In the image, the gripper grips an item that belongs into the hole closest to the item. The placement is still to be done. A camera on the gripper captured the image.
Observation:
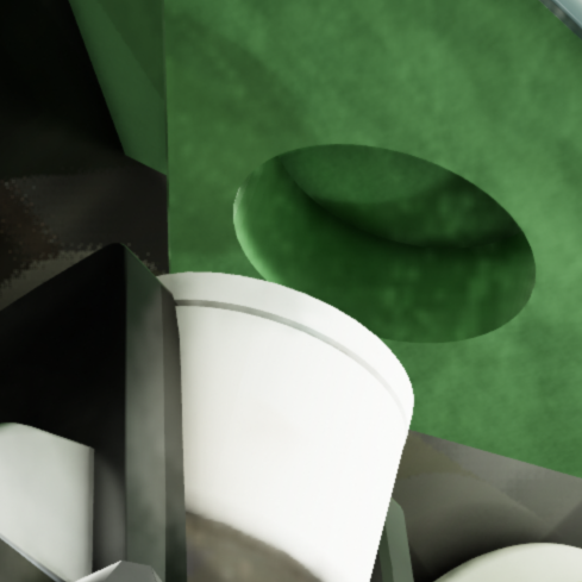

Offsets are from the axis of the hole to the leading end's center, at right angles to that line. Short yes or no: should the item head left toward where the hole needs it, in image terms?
No
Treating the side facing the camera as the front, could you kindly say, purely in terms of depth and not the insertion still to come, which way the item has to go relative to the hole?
Toward the back
